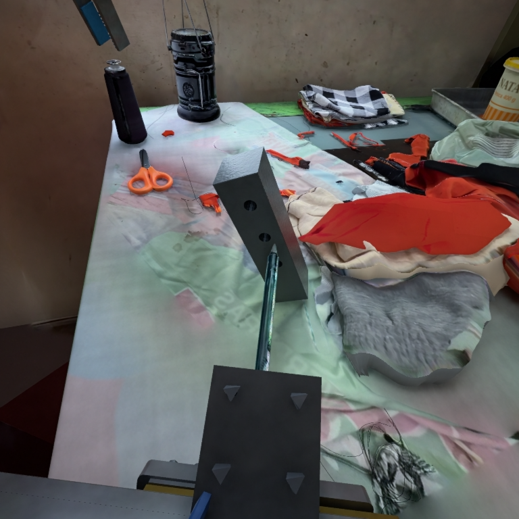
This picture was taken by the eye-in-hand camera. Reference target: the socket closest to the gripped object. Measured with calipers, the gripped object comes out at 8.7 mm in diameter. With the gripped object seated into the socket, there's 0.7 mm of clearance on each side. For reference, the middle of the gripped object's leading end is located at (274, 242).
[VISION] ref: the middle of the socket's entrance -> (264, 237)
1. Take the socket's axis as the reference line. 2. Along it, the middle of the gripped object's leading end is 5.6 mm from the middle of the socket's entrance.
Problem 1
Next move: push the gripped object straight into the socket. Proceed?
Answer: No. Tilt the gripped object's tail end 8 degrees to the near side, pivoting on its leading end. Shift the gripped object 8.8 mm left and 0.6 mm to the far side. Then guide it straight in.
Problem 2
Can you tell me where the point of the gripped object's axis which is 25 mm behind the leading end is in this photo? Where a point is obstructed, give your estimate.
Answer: (272, 268)
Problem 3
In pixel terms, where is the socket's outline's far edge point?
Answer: (264, 241)
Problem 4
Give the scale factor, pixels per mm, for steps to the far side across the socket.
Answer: 0.9
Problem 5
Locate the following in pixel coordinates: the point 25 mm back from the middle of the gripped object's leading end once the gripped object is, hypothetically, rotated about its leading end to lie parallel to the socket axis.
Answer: (272, 265)
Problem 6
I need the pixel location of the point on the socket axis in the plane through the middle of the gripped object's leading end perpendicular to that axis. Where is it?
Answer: (264, 242)
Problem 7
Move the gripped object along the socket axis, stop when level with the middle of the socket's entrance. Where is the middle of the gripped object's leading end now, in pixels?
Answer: (275, 238)
